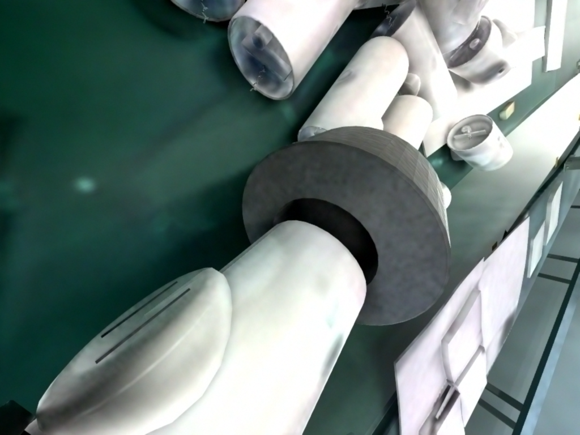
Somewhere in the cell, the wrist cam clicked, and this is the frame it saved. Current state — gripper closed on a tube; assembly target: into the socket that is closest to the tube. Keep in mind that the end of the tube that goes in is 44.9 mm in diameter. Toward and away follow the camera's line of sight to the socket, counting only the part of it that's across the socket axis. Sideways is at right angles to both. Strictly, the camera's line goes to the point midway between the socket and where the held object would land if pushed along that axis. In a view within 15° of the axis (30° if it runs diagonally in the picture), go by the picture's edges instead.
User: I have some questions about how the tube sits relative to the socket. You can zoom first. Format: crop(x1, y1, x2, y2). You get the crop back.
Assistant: crop(110, 85, 460, 435)
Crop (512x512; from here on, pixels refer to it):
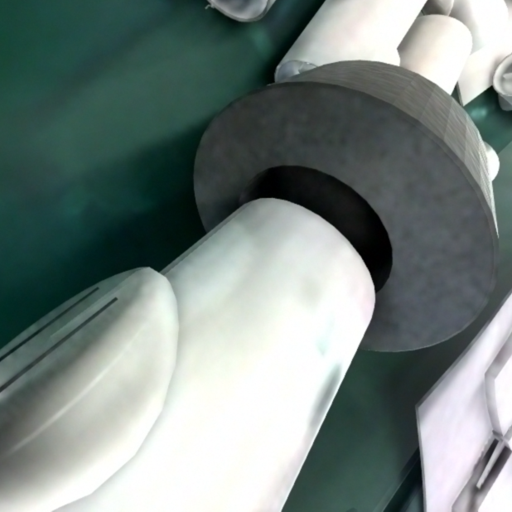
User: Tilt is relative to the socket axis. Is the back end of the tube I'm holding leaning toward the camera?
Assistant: No.
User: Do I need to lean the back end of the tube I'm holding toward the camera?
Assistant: Yes.
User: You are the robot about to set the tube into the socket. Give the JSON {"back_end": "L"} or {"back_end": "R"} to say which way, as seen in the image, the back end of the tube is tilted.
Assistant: {"back_end": "L"}
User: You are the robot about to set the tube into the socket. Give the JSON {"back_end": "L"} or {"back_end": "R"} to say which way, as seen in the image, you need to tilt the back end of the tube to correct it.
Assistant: {"back_end": "R"}
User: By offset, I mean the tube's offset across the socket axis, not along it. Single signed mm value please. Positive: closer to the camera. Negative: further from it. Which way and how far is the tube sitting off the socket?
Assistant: -5.4
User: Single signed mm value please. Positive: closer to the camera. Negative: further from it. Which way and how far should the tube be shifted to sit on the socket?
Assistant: 5.4
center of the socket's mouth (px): (304, 240)
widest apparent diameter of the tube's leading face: 161 px
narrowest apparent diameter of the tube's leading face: 89 px
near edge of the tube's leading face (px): (330, 217)
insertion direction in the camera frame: [0.53, -0.46, 0.71]
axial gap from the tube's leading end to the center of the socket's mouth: 2.6 mm
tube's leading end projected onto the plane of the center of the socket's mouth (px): (302, 255)
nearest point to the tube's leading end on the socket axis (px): (300, 246)
